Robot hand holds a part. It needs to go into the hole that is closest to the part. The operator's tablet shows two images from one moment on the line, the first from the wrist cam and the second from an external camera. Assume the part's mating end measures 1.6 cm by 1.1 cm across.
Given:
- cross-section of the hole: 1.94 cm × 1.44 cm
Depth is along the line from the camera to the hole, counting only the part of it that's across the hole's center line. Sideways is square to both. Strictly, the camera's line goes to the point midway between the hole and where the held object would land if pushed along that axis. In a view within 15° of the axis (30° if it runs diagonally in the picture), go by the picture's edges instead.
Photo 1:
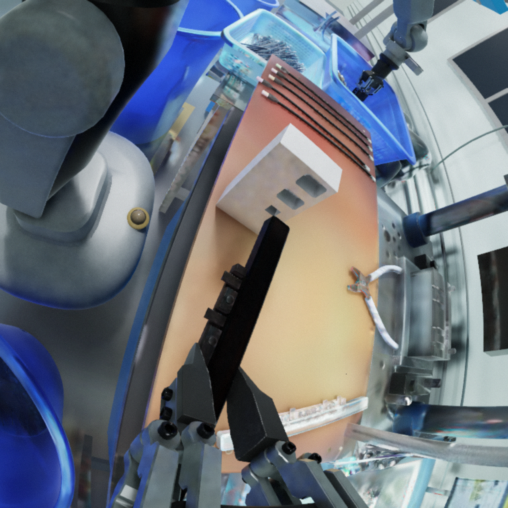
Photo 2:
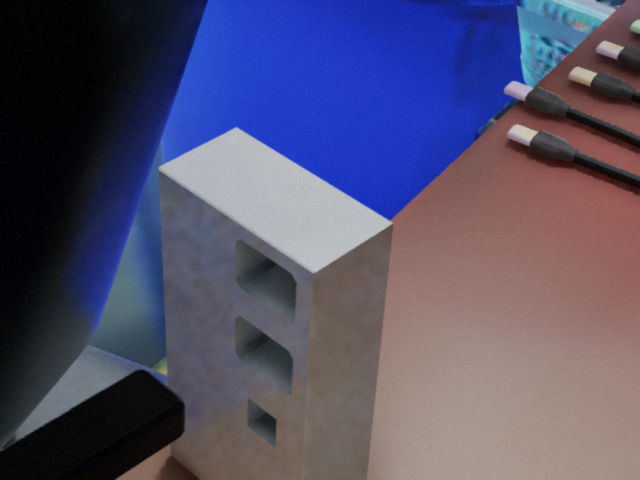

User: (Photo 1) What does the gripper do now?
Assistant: Shift the part 2 mm right and 4 mm to the far side. Then push it straight in.
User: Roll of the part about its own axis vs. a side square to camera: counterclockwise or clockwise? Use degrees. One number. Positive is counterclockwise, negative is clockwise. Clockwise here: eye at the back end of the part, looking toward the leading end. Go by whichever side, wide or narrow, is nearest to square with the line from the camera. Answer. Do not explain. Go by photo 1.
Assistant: -26
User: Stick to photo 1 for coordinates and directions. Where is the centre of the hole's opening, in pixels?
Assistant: (290, 199)
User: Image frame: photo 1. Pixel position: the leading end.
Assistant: (278, 223)
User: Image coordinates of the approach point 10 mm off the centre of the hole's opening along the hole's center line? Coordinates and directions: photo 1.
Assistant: (286, 209)
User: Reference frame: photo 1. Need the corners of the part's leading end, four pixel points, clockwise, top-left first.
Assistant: (264, 219), (274, 213), (291, 226), (281, 232)
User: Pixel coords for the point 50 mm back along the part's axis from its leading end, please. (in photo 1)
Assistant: (252, 288)
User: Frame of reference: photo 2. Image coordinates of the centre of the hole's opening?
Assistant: (263, 355)
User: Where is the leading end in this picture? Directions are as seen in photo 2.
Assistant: (165, 398)
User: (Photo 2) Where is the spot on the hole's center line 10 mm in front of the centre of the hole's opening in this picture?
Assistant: (232, 376)
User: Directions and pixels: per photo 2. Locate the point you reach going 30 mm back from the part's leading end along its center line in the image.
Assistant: (55, 467)
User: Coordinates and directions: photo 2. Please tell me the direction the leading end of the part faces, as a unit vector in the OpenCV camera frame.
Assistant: [0.70, -0.41, 0.59]
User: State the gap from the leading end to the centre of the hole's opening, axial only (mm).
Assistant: 27 mm
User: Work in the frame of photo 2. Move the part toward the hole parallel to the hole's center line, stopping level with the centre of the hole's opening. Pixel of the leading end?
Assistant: (253, 341)
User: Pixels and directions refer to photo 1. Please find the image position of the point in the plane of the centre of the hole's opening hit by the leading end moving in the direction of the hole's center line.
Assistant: (288, 195)
